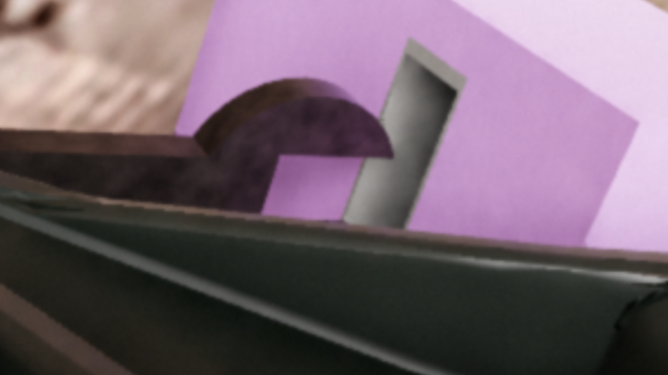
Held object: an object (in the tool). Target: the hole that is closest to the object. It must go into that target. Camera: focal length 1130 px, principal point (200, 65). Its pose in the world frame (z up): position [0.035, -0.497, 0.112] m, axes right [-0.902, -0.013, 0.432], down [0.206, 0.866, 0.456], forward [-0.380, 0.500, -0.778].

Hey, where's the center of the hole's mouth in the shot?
(386, 189)
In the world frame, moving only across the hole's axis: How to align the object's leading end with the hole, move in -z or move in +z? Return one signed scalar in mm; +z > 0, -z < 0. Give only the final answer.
-0.1
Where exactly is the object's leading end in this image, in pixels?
(368, 190)
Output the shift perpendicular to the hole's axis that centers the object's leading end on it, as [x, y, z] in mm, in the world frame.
[0.0, -0.1, -0.1]
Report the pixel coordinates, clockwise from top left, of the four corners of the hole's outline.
(406, 52), (458, 91), (366, 322), (323, 274)
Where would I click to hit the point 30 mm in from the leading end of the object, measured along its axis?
(99, 185)
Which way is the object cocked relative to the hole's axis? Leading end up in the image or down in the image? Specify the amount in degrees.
down, 1°
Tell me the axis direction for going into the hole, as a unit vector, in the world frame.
[-0.96, 0.29, 0.00]
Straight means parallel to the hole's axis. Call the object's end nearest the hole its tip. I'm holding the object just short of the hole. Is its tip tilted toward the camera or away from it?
Toward the camera.
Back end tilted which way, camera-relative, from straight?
Away from the camera.
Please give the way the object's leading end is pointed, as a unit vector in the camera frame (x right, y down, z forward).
[0.89, 0.06, 0.45]
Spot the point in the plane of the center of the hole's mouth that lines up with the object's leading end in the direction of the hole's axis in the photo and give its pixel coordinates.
(386, 190)
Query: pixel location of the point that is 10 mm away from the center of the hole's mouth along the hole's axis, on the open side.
(308, 189)
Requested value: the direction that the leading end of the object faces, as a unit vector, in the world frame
[-0.96, 0.27, 0.06]
